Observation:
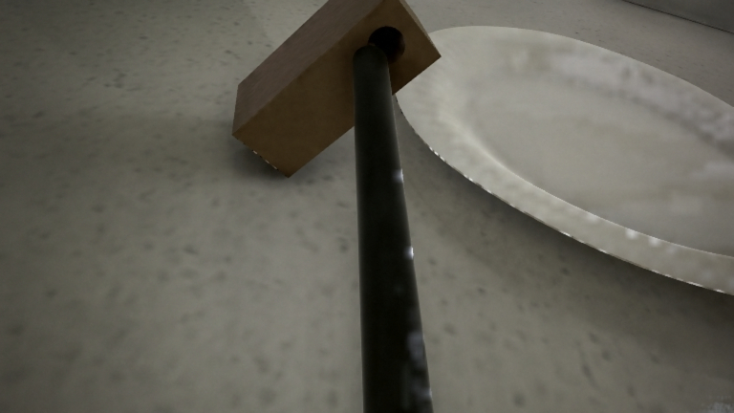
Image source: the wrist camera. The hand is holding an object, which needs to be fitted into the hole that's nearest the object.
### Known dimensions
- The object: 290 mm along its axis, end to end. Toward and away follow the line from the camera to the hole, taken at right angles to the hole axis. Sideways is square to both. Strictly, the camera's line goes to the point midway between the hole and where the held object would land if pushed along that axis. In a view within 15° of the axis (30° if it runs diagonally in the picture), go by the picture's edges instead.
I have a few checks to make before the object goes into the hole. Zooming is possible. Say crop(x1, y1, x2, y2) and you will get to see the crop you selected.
crop(290, 0, 430, 140)
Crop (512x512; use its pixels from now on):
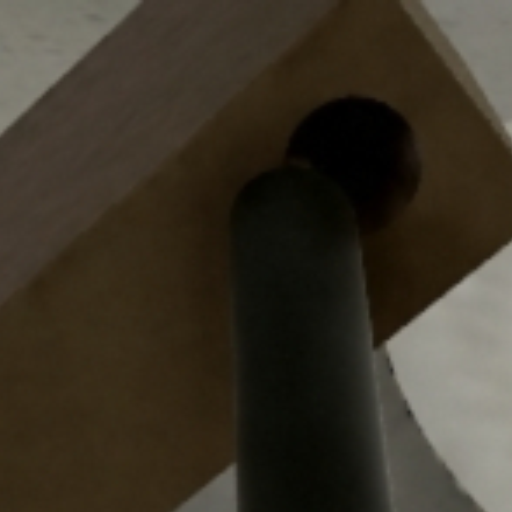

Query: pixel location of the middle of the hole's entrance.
(352, 168)

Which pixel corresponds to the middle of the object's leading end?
(292, 224)

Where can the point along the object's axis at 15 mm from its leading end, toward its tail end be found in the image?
(299, 332)

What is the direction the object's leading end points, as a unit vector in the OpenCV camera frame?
[-0.03, -0.72, 0.69]

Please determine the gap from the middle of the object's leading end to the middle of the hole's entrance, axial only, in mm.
3

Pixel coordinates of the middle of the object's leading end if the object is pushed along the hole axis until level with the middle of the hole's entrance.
(287, 208)

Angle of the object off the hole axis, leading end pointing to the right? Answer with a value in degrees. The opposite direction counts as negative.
8

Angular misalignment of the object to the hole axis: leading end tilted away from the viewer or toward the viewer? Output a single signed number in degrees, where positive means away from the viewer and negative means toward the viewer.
-2

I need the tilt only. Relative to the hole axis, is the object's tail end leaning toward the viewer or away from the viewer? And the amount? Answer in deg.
2° away

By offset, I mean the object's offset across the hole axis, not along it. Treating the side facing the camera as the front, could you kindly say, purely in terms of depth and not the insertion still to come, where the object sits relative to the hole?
Behind it

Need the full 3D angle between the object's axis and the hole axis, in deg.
8
